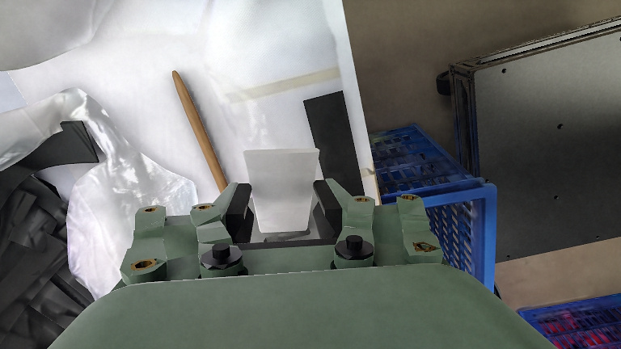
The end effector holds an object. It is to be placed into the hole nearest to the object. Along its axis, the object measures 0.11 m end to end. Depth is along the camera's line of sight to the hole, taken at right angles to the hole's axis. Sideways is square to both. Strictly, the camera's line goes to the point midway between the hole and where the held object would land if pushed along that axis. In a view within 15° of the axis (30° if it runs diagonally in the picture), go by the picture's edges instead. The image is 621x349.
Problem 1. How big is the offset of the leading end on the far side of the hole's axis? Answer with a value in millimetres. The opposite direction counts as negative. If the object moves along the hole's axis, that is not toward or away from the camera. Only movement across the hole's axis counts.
2.7

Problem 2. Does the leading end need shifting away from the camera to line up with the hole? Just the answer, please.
No

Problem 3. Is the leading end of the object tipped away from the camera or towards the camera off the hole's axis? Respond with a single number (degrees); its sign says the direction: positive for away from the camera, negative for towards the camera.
27

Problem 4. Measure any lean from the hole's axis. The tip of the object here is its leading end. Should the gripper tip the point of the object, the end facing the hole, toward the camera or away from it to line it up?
Toward the camera

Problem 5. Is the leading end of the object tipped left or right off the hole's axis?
Left

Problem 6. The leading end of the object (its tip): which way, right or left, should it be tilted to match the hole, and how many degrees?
Right, 7°

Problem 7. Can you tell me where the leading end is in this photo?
(283, 229)

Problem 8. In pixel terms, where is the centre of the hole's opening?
(287, 236)

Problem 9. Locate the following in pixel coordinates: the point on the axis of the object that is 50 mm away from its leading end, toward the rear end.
(282, 203)

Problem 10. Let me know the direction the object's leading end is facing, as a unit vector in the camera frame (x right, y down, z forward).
[-0.06, 0.48, 0.88]

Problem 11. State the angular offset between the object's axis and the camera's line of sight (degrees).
19 degrees

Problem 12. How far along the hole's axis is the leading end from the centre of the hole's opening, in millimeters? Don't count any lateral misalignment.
5.2 mm

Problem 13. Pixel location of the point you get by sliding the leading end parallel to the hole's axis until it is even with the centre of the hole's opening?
(285, 234)

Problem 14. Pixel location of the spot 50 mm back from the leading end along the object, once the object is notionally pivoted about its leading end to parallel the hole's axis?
(261, 181)
